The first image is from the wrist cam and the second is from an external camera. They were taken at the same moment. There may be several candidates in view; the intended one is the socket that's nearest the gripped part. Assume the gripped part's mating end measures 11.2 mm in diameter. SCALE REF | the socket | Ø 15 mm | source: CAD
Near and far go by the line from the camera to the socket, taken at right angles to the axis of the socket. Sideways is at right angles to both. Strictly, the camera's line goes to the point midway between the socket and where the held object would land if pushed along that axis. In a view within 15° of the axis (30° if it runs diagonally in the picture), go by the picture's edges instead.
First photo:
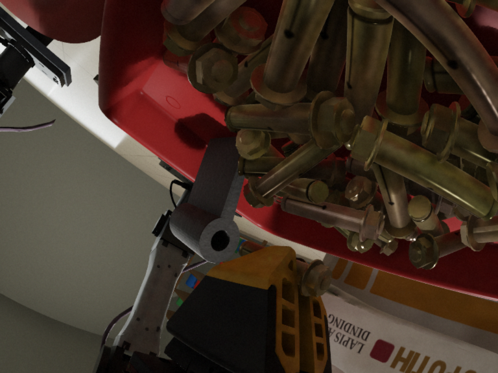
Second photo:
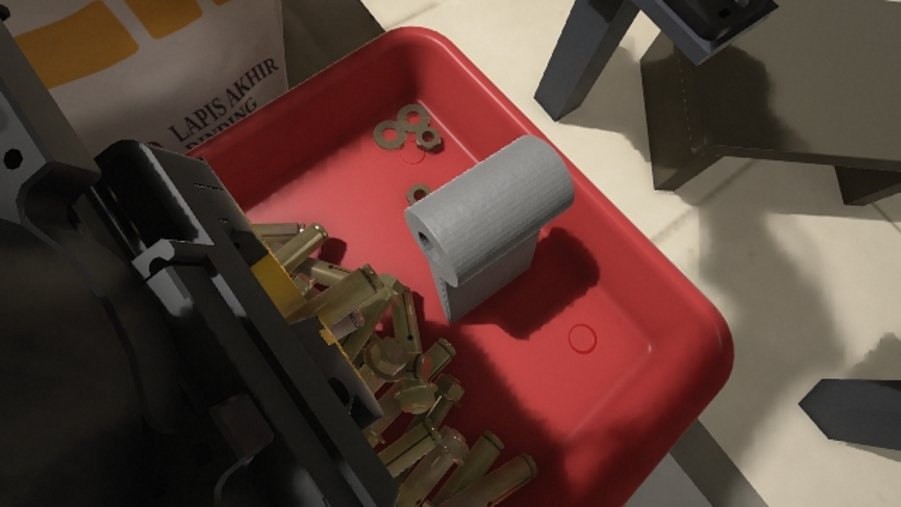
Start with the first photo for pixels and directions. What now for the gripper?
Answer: Shift the gripped part 3.1 mm toward the bottom of the picture and 4.0 mm toward the viewer. Then guide it straight in.
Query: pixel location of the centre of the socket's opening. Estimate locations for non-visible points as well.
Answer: (220, 240)
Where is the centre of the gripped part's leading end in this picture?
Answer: (245, 248)
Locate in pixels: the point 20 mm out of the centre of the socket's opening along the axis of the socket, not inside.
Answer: (238, 250)
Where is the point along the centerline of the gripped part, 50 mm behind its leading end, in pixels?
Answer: (310, 277)
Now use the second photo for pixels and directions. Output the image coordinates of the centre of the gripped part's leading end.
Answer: (376, 274)
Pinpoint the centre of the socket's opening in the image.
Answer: (430, 249)
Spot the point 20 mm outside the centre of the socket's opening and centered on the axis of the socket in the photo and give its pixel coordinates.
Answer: (383, 281)
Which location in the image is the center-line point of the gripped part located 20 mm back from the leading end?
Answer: (327, 308)
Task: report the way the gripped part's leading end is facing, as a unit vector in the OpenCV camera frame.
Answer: [0.80, -0.57, 0.21]
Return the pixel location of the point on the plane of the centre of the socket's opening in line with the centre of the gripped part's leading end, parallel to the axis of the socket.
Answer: (423, 243)
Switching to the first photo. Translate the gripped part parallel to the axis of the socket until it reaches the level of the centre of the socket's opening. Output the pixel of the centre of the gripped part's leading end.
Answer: (226, 239)
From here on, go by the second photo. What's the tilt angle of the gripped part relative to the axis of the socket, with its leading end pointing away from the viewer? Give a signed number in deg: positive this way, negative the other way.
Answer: -1
